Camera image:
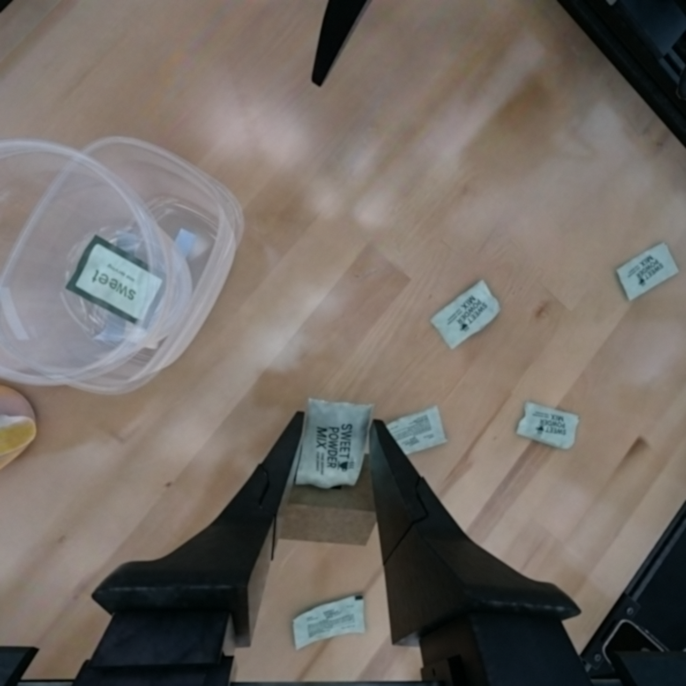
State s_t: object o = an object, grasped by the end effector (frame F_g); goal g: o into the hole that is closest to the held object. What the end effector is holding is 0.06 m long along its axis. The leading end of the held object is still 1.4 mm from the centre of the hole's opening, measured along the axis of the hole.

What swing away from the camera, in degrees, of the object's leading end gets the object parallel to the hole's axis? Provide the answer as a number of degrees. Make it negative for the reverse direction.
0.9

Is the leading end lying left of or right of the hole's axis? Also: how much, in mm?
6 mm right

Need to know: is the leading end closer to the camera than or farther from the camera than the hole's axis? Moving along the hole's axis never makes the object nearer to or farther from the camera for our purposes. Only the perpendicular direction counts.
closer
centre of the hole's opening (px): (314, 481)
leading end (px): (325, 485)
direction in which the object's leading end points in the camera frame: [-0.17, 0.89, 0.41]
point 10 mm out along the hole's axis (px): (317, 469)
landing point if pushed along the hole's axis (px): (324, 487)
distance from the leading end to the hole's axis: 7 mm
